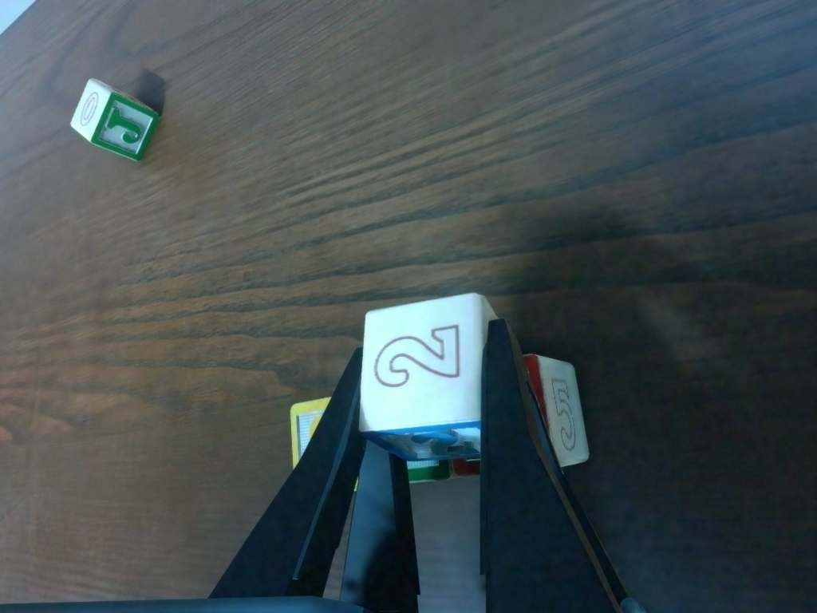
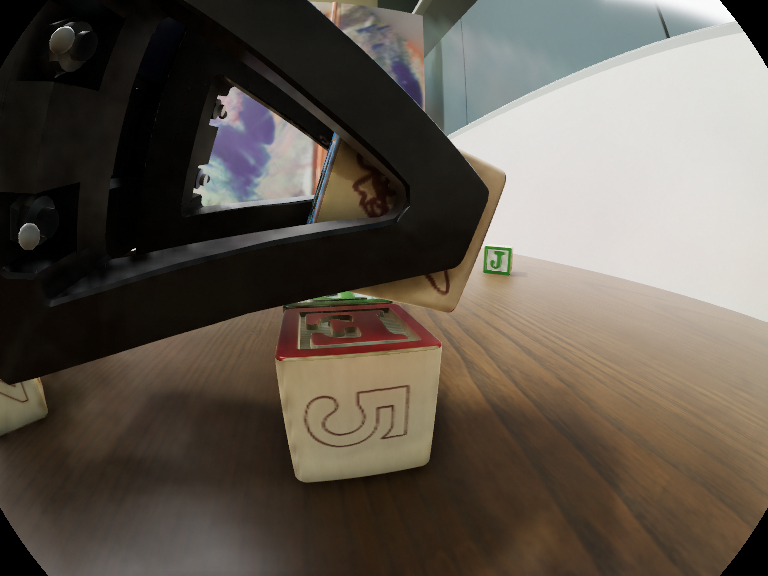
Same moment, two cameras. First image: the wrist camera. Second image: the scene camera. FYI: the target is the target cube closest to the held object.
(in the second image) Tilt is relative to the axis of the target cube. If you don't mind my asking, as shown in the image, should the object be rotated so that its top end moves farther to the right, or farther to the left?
Its top end should move 16.7° farther to the left.

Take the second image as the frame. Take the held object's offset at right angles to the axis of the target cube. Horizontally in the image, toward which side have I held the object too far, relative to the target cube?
The right.

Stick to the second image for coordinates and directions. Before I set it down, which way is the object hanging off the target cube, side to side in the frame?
Right

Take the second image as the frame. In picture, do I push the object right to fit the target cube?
No

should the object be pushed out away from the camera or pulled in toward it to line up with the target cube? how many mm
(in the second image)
pulled in toward the camera, 5.1 mm

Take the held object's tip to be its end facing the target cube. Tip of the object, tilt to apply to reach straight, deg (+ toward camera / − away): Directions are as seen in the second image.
8.9°

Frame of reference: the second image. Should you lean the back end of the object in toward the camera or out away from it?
away
